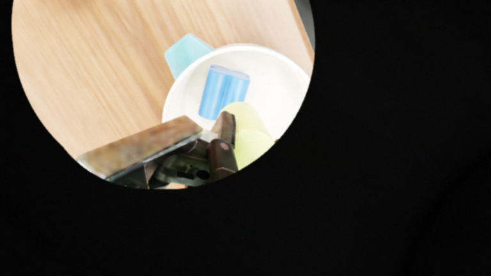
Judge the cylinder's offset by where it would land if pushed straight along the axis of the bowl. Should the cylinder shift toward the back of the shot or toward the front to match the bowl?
Toward the back
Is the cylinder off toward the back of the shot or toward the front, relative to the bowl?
Toward the front
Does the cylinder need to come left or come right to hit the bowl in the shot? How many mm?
Right, 3.4 mm
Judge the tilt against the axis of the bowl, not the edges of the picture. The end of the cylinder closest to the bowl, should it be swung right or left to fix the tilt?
It should be swung right.
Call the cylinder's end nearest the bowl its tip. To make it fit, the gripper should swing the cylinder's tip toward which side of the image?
Right
